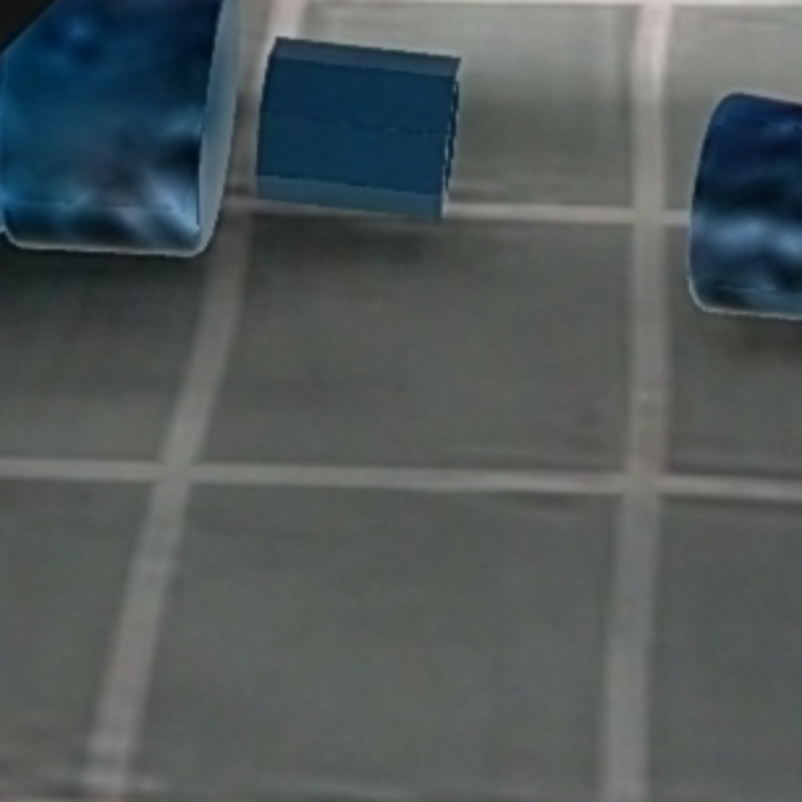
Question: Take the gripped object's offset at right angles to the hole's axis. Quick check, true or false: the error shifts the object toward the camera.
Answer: False
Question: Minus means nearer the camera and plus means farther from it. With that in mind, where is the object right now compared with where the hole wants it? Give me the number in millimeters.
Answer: +8.6 mm
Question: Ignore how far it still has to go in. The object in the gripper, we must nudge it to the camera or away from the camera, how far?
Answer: To the camera, 8.6 mm.
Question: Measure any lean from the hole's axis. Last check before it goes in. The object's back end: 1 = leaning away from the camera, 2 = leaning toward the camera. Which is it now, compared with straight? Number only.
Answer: 2
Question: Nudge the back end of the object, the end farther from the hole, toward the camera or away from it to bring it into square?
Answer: Away from it
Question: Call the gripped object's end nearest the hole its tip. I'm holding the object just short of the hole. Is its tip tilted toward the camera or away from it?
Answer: Away from the camera.
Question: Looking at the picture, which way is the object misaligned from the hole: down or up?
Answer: Up
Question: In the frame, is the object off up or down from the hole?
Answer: up
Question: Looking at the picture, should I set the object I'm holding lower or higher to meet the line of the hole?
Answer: lower
